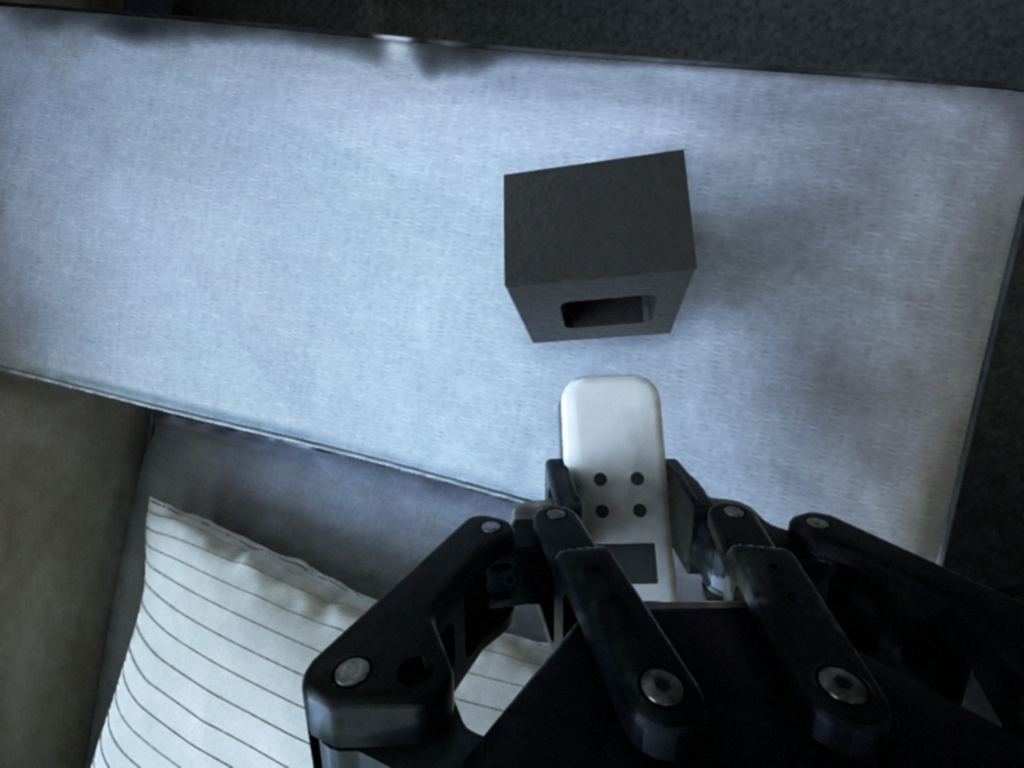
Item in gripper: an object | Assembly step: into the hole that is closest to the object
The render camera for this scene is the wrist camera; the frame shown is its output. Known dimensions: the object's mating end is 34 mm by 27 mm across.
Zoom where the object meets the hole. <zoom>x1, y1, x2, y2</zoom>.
<zoom>400, 200, 760, 560</zoom>
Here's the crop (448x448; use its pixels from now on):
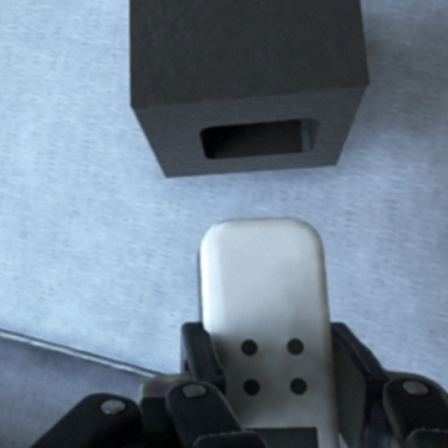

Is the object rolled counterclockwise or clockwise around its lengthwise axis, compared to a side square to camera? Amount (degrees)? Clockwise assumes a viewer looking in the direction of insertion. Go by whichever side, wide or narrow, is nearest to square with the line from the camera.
11 degrees clockwise

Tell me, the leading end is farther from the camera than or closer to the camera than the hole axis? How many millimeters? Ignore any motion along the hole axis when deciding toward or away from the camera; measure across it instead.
1.6 mm closer

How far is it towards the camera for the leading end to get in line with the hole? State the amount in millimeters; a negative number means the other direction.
-1.6

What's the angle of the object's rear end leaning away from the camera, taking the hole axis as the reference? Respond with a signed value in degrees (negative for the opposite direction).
1

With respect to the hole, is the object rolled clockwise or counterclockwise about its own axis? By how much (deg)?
10 degrees clockwise

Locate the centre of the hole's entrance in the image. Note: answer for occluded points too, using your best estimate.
(258, 140)

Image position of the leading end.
(254, 225)

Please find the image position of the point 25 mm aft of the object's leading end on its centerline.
(259, 310)

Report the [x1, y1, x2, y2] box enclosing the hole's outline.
[197, 116, 321, 160]

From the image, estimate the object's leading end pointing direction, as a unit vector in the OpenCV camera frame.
[-0.02, -0.98, 0.22]

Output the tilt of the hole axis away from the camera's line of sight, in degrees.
68

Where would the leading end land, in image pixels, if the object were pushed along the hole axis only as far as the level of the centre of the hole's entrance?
(249, 139)
